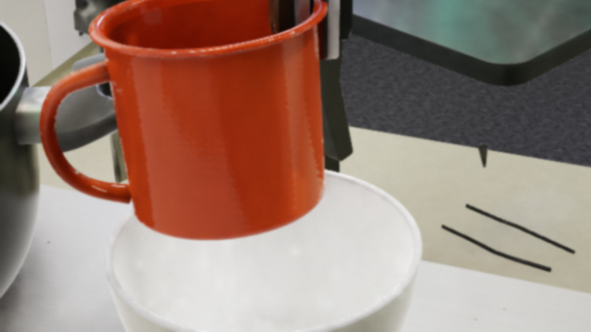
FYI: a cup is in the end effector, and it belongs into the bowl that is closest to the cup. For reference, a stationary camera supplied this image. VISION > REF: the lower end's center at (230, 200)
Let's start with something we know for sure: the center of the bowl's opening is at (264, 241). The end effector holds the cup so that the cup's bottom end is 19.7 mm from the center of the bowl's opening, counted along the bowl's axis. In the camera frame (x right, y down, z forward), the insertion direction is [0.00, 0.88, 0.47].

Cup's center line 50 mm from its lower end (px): (217, 85)
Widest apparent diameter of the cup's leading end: 190 px
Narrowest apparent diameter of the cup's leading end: 79 px
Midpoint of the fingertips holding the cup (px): (311, 55)
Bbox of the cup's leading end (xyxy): [135, 162, 323, 243]
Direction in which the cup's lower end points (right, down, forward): [0.06, 0.93, 0.37]
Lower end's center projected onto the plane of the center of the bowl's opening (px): (232, 240)

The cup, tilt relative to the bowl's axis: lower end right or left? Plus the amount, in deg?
Right, 3°

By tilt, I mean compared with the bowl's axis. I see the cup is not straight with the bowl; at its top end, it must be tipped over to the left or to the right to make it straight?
It must be tipped to the right.

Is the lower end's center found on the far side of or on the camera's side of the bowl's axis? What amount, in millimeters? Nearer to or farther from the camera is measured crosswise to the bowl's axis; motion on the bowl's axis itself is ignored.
Far side, 2.5 mm

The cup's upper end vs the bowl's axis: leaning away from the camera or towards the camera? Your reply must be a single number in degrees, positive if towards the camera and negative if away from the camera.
-6

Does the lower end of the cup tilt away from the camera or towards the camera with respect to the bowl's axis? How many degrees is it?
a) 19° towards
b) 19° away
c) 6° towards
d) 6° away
c
